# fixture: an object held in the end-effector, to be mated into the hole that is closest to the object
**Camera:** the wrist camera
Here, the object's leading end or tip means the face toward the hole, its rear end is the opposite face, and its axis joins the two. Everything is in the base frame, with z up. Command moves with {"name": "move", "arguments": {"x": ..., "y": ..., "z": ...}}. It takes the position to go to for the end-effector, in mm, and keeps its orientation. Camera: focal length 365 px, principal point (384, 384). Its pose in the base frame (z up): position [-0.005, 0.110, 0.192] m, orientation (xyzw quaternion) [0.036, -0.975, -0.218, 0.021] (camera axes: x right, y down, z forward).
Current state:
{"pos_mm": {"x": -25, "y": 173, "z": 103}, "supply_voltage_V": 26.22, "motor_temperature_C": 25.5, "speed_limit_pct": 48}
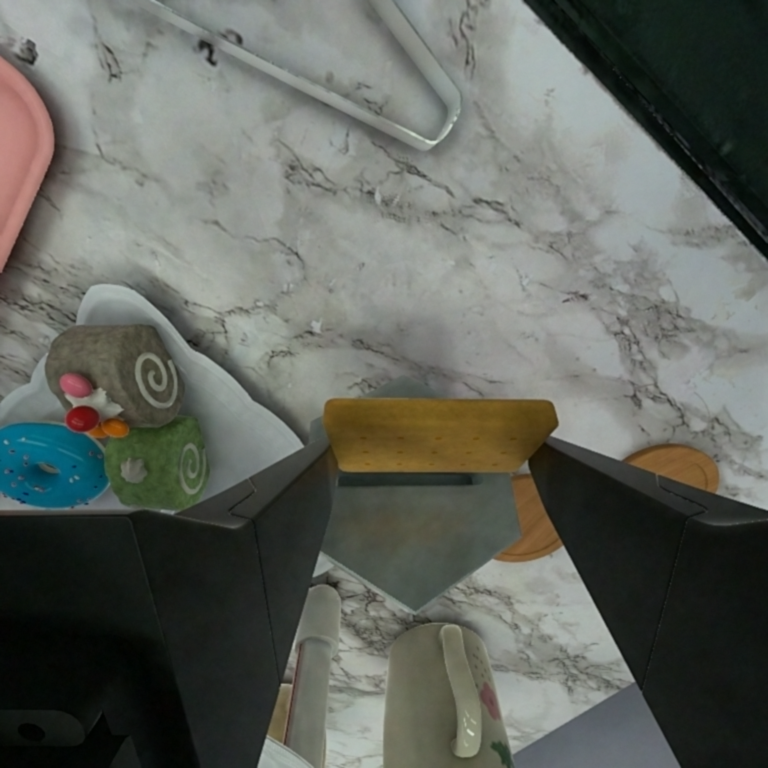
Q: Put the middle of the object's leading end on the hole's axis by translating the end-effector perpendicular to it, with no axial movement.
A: {"name": "move", "arguments": {"x": -21, "y": 171, "z": 100}}

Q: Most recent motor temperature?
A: 25.5 C

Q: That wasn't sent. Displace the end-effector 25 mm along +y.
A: {"name": "move", "arguments": {"x": -25, "y": 198, "z": 103}}
